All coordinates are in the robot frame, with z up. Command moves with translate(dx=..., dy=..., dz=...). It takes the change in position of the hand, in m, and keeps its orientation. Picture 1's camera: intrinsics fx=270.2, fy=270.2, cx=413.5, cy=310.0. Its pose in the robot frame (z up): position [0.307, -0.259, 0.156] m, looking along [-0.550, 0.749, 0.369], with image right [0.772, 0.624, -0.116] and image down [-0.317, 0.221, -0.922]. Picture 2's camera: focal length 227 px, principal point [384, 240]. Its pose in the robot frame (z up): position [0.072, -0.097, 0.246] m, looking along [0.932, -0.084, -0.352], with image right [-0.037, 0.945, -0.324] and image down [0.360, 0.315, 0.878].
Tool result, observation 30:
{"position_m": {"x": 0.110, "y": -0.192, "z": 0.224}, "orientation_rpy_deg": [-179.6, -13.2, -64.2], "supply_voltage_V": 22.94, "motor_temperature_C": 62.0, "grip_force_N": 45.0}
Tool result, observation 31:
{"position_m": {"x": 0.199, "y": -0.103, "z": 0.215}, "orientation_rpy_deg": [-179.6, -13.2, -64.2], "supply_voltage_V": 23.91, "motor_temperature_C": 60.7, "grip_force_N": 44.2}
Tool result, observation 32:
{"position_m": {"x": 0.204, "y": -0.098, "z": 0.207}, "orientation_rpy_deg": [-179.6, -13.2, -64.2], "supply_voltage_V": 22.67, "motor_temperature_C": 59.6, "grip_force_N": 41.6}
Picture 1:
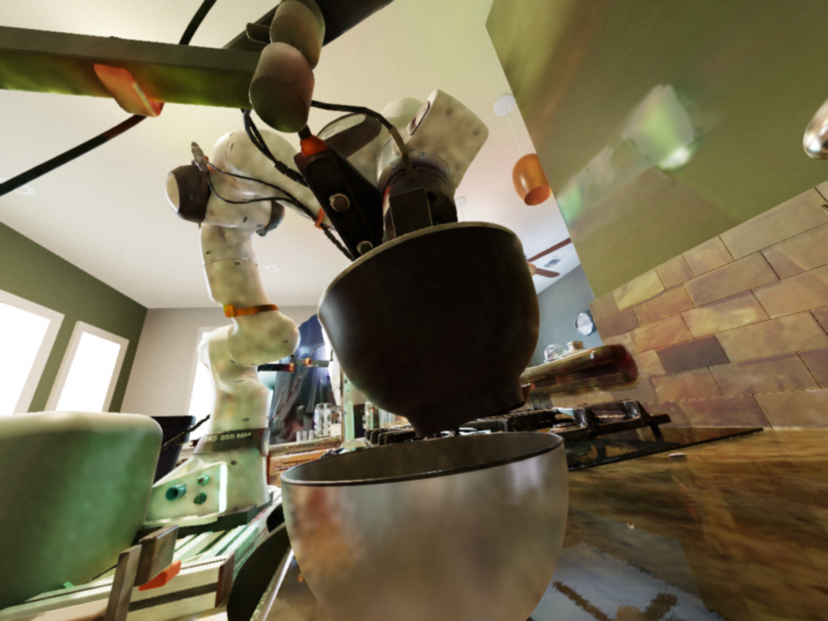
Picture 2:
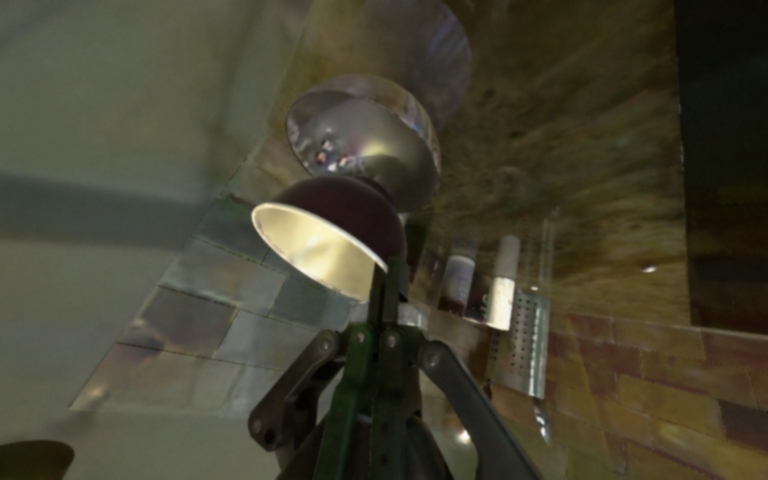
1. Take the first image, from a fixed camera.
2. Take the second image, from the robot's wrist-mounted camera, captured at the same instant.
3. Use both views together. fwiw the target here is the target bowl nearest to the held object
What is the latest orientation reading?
[-179.6, -13.2, -64.2]
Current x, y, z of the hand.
{"x": 0.204, "y": -0.098, "z": 0.207}
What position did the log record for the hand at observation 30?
{"x": 0.110, "y": -0.192, "z": 0.224}
